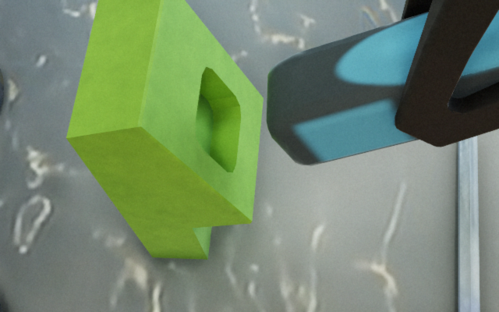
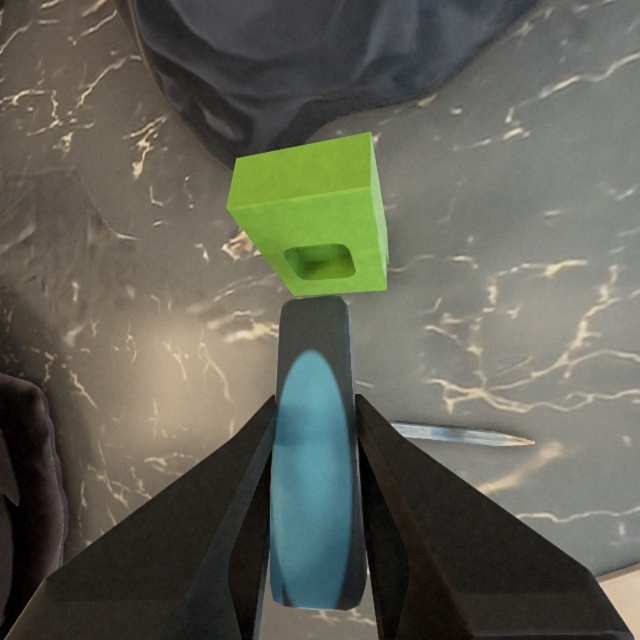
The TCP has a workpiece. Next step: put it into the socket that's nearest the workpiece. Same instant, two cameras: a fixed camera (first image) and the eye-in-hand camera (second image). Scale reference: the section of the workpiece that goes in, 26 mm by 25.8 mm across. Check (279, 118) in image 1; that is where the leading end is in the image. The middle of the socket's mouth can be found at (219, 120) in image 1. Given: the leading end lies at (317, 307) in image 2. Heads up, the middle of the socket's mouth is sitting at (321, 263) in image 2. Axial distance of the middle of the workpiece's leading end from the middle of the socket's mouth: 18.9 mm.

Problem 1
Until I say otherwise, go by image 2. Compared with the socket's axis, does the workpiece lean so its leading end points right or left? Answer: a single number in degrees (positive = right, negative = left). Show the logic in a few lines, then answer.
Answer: Leading end at (317, 307)
50 mm back along its center line: (318, 439)
If it were straight, that would be at (308, 439)
The difference has a component of 9.4 px right
At about 2.95 px/mm, that's 9.4 / 2.95 = 3.2 mm
Its back end leans asin(3.2 / 50) = 4° that way, so its leading end points left
=> -4
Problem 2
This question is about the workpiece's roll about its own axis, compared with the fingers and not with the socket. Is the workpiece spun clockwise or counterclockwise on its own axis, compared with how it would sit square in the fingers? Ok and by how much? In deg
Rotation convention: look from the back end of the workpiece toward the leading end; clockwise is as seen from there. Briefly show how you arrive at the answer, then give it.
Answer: Across its leading end, its midline runs from (289, 310) to (345, 304)
Square in the fingers, that would run from (288, 307) to (346, 307)
So it's rolled about 12° counterclockwise
=> 12° counterclockwise
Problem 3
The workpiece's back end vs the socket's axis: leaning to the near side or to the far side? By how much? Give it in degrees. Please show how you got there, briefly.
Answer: If it were straight, the workpiece would be seen about 67° from end-on
It's seen about 61° from end-on
Its back end leans 67 - 61 = 6° to the near side, so its leading end points to the far side
=> 6° to the near side
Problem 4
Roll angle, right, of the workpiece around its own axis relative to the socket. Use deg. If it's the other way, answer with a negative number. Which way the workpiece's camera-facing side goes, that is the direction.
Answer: 4
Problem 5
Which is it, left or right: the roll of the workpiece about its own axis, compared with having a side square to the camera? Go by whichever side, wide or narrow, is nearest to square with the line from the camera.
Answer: Left
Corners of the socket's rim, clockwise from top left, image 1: (204, 59), (242, 104), (234, 179), (192, 140)
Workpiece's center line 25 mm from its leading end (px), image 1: (360, 95)
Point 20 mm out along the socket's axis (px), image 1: (280, 111)
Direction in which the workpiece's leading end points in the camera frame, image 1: [-0.87, 0.23, 0.43]
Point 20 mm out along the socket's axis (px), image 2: (318, 307)
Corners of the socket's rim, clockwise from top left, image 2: (279, 249), (347, 241), (357, 276), (300, 281)
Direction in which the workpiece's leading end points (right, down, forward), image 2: [-0.01, -0.89, 0.45]
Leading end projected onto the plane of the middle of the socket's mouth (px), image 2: (320, 266)
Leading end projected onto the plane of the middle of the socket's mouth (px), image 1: (222, 126)
